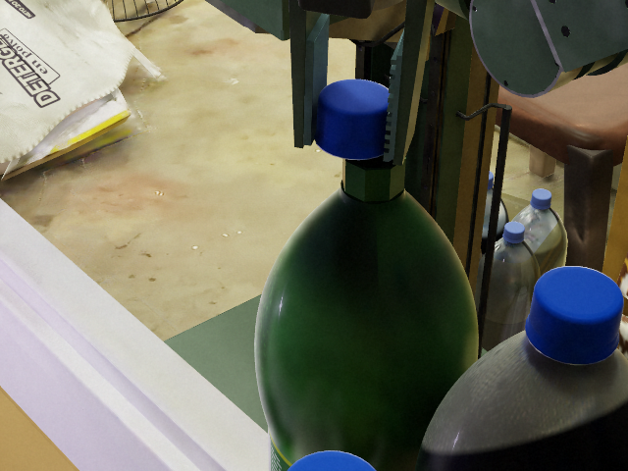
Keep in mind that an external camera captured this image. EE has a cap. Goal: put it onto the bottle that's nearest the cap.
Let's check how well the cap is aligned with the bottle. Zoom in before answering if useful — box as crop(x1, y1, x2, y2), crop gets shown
crop(280, 60, 470, 250)
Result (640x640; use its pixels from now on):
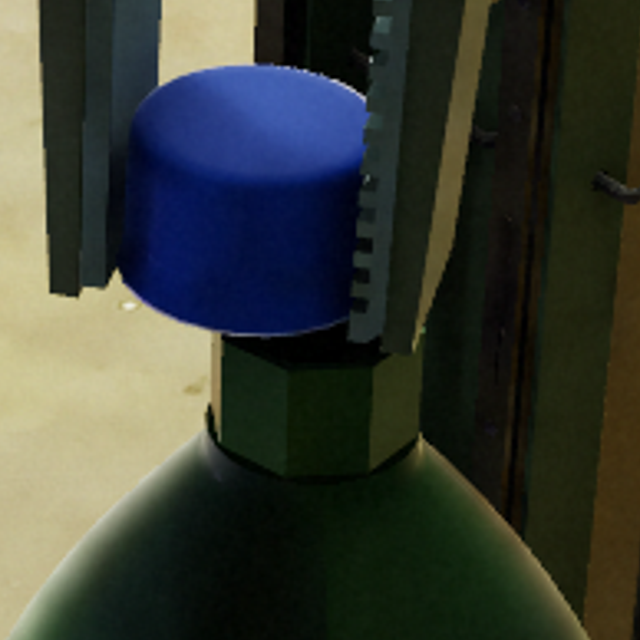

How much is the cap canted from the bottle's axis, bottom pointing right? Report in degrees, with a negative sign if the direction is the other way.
-1

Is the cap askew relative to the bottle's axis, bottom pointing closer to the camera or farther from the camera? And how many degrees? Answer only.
1 deg closer
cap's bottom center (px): (251, 261)
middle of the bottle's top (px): (318, 311)
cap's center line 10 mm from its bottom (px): (256, 187)
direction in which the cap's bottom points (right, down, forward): [-0.03, 0.80, 0.60]
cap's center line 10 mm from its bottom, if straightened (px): (254, 187)
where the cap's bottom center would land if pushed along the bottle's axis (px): (250, 304)
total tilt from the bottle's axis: 2 deg
